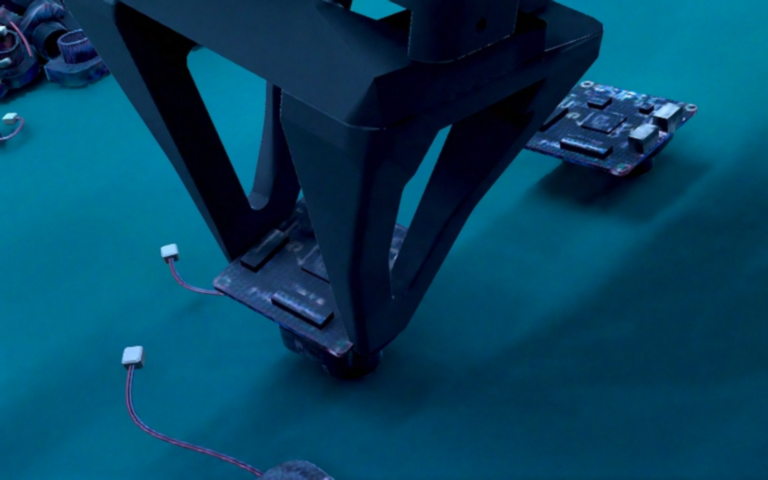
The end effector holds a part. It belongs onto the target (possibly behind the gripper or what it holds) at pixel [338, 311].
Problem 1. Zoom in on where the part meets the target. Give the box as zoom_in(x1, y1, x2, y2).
zoom_in(150, 120, 480, 450)
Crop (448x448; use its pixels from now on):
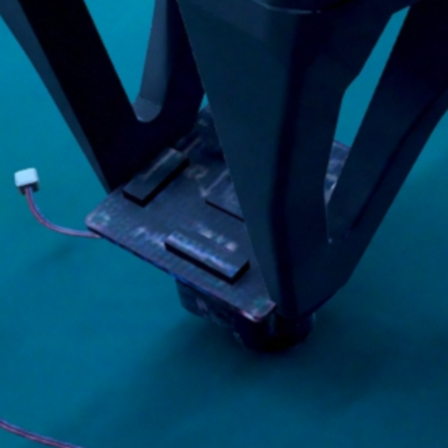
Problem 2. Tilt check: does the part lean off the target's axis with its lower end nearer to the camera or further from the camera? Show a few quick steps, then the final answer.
If it were straight, the part would be seen about 56° from end-on
It's seen about 44° from end-on
Its top leans 56 - 44 = 12° nearer to the camera, so its lower end points further from the camera
Answer: Further
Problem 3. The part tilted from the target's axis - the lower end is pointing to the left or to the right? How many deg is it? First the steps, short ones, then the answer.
Lower end at (242, 203)
10 mm back along its center line: (235, 161)
If it were straight, that would be at (231, 153)
The difference has a component of 2.6 px to the right
At about 6.15 px/mm, that's 2.6 / 6.15 = 0.4 mm
Its top leans asin(0.4 / 10) = 2° that way, so its lower end points to the left
Answer: Left, 2 degrees
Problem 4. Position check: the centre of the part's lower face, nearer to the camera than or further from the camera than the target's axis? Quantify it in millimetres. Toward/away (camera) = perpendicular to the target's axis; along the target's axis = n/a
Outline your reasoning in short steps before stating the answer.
Lower end at (242, 203), target at (256, 259)
Gap along the axis ≈ 12.1 mm
Pushed straight on, it lands at (255, 261)
Its miss has a component of 1.2 px nearer to the camera
Scale that way ≈ 3.41 px/mm
Offset = 1.2 / 3.41 = 0.4 mm
Answer: Nearer, 0.4 mm
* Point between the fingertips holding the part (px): (224, 240)
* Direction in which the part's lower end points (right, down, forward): [0.08, 0.70, 0.71]
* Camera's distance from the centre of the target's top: 26.4 cm
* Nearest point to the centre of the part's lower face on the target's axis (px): (243, 202)
